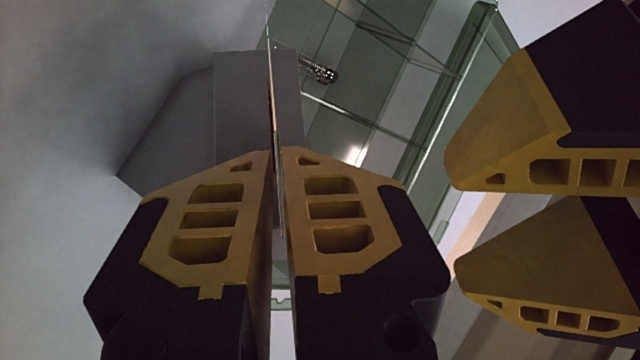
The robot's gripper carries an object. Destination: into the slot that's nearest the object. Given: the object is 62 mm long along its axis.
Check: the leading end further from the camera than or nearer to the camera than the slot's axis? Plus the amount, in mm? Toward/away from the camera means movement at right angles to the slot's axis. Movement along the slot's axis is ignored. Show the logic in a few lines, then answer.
Leading end at [279, 181], slot at [274, 121]
Gap along the axis ≈ 2.0 mm
Pushed straight in, it lands at [279, 184]
Its miss has a component of 63.3 px nearer to the camera
Scale that way ≈ 2.61 px/mm
Offset = 63.3 / 2.61 = 24.3 mm
So: 24.3 mm nearer

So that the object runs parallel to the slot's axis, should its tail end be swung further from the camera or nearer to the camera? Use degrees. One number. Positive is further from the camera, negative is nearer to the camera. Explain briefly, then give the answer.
If it were straight, the object would be seen about 27° from end-on
It's seen about 27° from end-on
Its tail end leans 27 - 27 = 0°
So: 0

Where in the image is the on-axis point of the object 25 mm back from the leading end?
[276, 140]

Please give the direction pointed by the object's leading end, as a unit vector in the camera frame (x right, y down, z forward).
[-0.03, 0.46, 0.89]

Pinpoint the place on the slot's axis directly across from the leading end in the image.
[273, 117]
